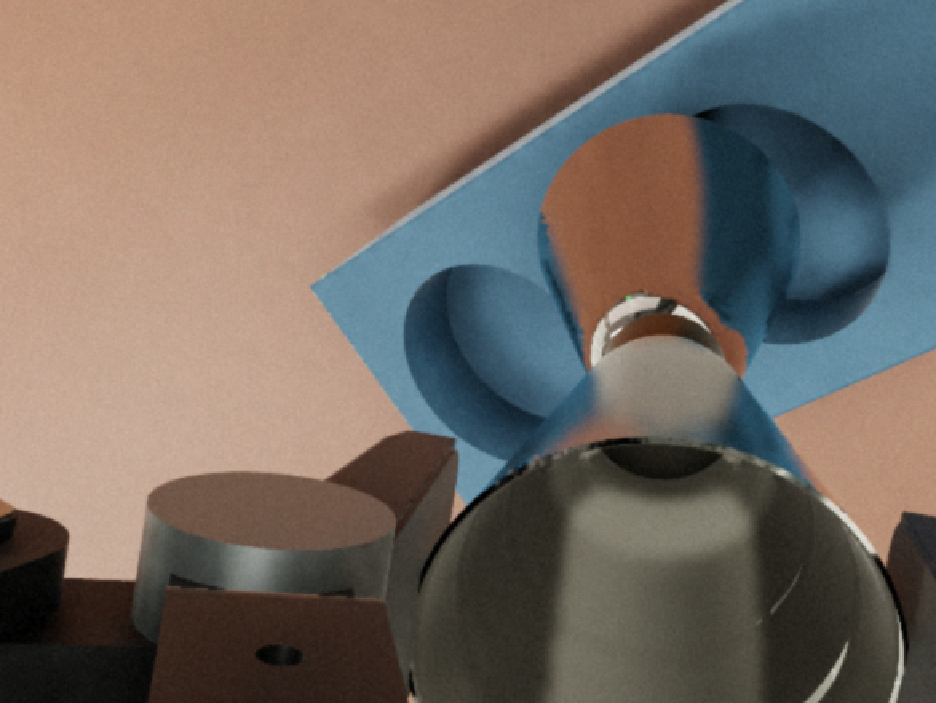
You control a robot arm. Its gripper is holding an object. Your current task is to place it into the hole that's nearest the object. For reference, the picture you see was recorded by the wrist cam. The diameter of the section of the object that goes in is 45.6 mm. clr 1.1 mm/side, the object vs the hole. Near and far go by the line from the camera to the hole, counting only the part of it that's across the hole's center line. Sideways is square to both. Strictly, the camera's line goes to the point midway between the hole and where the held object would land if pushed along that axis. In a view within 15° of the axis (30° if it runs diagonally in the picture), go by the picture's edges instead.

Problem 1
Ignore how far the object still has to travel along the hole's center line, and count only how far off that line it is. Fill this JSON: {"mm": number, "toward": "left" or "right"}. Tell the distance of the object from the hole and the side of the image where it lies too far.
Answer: {"mm": 11, "toward": "left"}
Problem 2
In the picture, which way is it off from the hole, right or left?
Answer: left
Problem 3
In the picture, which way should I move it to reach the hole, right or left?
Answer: right
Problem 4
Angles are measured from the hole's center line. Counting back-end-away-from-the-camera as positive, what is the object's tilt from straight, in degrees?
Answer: -19.1 degrees
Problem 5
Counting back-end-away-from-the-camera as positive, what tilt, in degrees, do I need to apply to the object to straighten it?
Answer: 19.1 degrees
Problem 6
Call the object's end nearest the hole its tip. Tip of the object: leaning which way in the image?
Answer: Left
